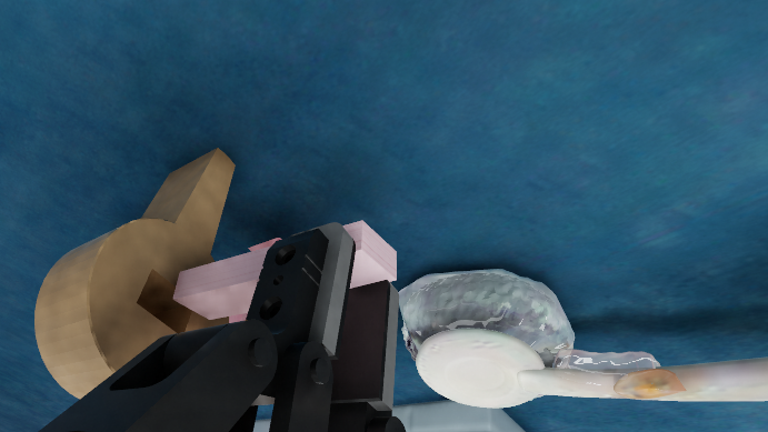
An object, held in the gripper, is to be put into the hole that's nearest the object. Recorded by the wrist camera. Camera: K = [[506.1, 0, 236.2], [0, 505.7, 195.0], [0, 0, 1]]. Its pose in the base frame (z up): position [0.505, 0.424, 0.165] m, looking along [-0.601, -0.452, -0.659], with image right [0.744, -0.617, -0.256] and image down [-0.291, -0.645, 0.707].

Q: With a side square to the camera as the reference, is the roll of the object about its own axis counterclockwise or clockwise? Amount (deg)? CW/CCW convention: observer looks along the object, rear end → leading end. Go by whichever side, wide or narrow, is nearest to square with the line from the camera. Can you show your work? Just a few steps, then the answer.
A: Across its leading end, its midline runs from [191, 309] to [197, 282]
Square to the camera, that would run from [197, 310] to [191, 281]
So it's rolled about 33° clockwise
Answer: Clockwise, 33 degrees
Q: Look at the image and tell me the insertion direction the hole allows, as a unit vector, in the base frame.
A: [-1.00, -0.04, 0.00]
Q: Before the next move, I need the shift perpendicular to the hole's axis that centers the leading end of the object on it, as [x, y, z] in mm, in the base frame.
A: [-0.3, 8.1, 7.5]
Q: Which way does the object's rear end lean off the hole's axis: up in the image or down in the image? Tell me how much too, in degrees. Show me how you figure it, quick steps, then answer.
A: Leading end at [194, 296]
50 mm back along its center line: [305, 270]
If it were straight, that would be at [303, 264]
The difference has a component of 6.2 px down in the image
At about 3.31 px/mm, that's 6.2 / 3.31 = 1.9 mm
Its rear end leans asin(1.9 / 50) = 2° that way, so its leading end points up in the image
Answer: Down, 2 degrees
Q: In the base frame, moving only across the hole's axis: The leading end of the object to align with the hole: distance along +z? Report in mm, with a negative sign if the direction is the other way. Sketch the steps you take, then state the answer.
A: Move down in the image ≈ -0.4 mm, along [0.03, -0.71, 0.71]
Move farther from the camera ≈ -11.0 mm, along [0.03, -0.71, -0.71]
z: -0.4 × 0.71 + -11.0 × -0.71 = 7.5 mm
Answer: 7.5
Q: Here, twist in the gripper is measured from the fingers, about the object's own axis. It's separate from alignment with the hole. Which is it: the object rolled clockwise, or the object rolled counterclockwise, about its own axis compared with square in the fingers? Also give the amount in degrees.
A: Counterclockwise, 10 degrees
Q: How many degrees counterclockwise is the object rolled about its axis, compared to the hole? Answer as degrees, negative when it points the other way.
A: 9
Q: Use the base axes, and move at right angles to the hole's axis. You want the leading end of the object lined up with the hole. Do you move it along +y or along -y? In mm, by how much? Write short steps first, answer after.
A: Move down in the image ≈ -0.4 mm, along [0.03, -0.71, 0.71]
Move farther from the camera ≈ -11.0 mm, along [0.03, -0.71, -0.71]
y: -0.4 × -0.71 + -11.0 × -0.71 = 8.1 mm
Answer: +y, 8.1 mm
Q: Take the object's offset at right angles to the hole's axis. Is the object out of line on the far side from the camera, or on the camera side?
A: On the far side from the camera, 11.0 mm.
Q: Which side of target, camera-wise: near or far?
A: Far.
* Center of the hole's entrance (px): [167, 302]
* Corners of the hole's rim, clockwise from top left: [152, 268], [195, 302], [182, 337], [136, 302]
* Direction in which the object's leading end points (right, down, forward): [-0.73, 0.28, 0.62]
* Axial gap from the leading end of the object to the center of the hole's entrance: 2.8 mm
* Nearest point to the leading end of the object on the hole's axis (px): [172, 301]
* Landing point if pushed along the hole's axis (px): [189, 297]
